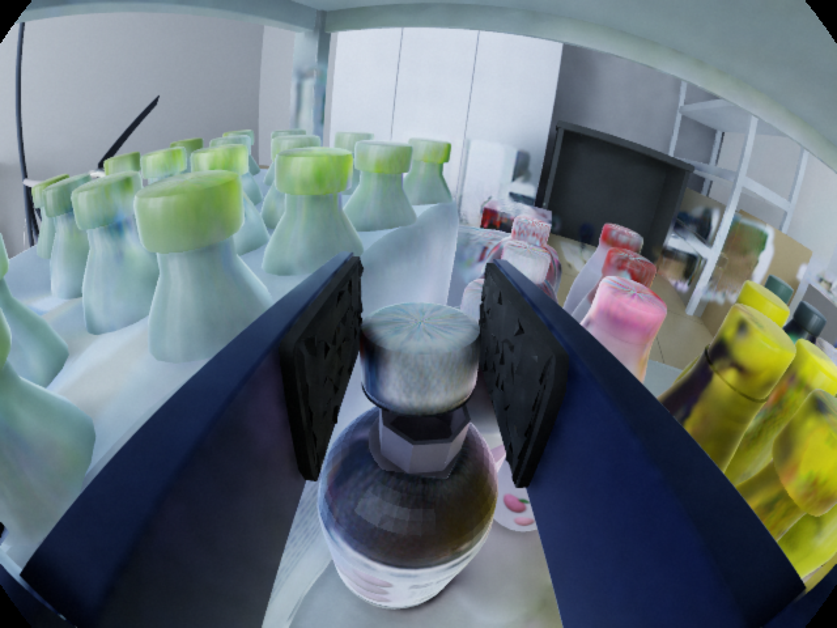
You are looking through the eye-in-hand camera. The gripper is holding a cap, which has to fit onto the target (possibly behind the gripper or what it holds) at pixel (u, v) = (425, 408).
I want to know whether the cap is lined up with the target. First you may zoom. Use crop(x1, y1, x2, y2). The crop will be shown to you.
crop(300, 250, 530, 480)
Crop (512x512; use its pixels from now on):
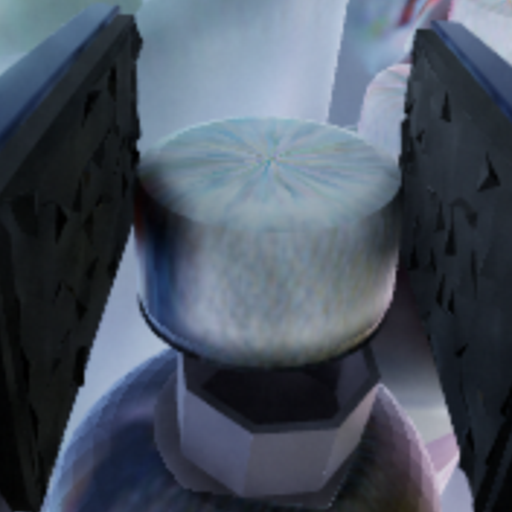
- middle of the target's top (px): [279, 353]
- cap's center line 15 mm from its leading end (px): [267, 185]
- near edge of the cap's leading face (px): [246, 372]
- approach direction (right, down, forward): [-0.11, 0.83, 0.54]
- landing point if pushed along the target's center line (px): [259, 325]
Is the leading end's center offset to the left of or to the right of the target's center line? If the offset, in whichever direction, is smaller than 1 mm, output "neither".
left
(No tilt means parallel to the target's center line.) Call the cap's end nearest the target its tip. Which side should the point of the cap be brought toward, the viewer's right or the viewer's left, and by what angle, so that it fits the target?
The viewer's left, 5.6°
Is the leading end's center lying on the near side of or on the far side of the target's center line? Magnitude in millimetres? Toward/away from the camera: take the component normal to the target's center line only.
far side, 4.4 mm
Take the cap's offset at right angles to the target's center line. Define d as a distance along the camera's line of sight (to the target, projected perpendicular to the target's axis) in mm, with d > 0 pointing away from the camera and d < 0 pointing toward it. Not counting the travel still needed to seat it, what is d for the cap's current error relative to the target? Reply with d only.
4.4
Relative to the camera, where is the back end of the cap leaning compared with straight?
Away from the camera
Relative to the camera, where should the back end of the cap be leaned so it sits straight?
Toward the camera
